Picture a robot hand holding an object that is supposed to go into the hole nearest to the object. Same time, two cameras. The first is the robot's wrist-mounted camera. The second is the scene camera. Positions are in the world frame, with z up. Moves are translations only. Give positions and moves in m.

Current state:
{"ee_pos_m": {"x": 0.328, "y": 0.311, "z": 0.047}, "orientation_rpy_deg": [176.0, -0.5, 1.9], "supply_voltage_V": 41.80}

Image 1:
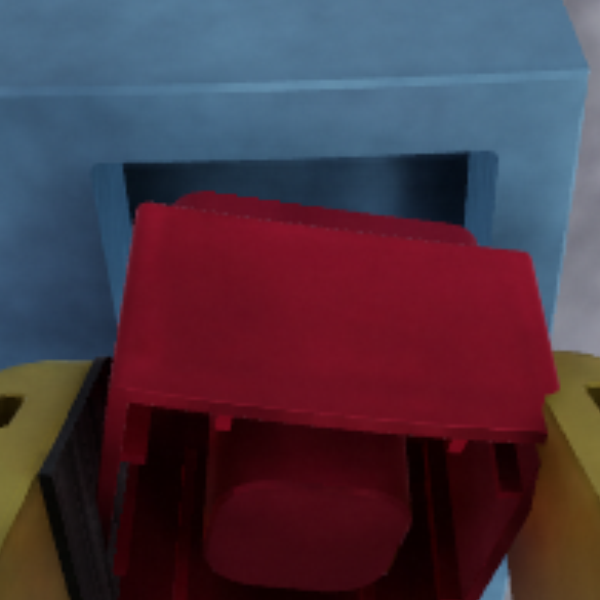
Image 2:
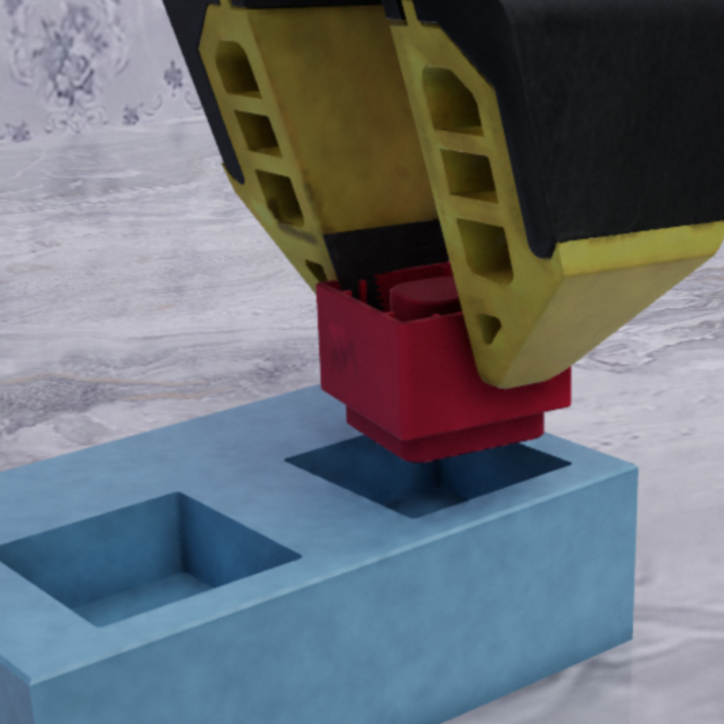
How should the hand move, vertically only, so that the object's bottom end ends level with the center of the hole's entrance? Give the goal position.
{"x": 0.328, "y": 0.311, "z": 0.042}

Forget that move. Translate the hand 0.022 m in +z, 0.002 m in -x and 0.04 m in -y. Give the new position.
{"x": 0.326, "y": 0.271, "z": 0.069}

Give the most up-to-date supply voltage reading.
41.80 V
